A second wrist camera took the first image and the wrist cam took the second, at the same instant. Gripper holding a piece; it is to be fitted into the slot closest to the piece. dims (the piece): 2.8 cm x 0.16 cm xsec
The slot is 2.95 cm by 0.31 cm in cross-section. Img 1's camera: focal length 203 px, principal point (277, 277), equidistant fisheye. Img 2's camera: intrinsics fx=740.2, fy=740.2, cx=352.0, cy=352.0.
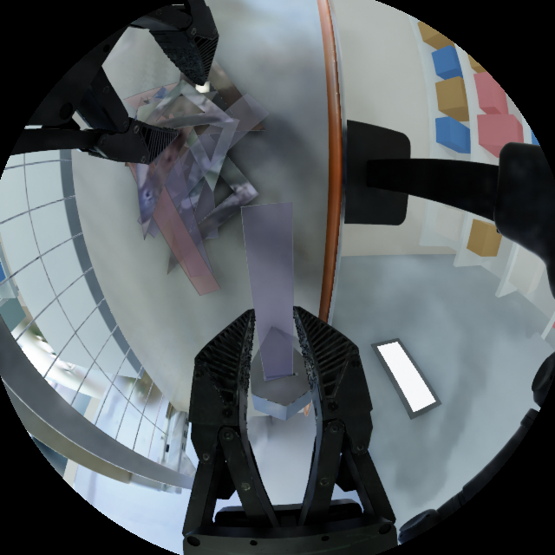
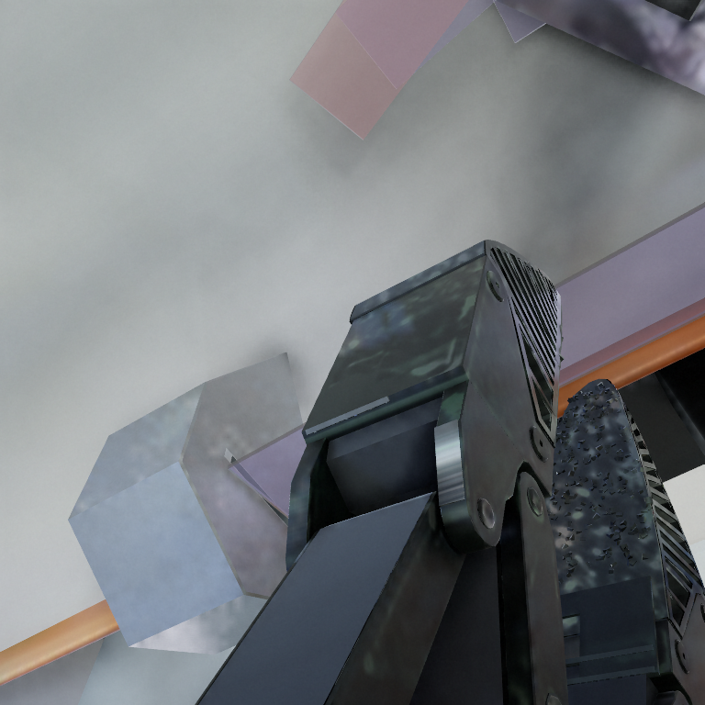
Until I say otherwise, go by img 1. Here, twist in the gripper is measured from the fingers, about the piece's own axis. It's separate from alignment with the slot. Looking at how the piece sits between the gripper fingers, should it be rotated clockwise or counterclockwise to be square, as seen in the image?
Clockwise
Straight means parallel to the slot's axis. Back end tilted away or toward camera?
toward
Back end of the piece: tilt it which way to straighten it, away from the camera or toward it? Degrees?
Away from the camera, 2°
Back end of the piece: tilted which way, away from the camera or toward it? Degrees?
Toward the camera, 2°
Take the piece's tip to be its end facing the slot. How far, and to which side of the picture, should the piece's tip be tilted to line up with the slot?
2° to the left
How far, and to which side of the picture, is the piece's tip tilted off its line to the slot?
2° to the right
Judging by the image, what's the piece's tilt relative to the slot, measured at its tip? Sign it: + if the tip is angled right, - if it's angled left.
2°
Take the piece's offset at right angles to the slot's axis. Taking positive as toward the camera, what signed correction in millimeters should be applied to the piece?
-3.9 mm
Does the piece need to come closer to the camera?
No.
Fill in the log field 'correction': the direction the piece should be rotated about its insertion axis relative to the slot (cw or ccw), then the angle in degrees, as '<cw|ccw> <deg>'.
cw 9
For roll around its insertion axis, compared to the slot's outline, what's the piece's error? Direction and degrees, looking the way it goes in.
Counterclockwise 9°
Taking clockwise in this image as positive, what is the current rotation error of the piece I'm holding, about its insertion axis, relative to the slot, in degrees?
-9°
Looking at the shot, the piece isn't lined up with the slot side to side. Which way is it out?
Left
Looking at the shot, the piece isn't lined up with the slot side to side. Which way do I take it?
Right
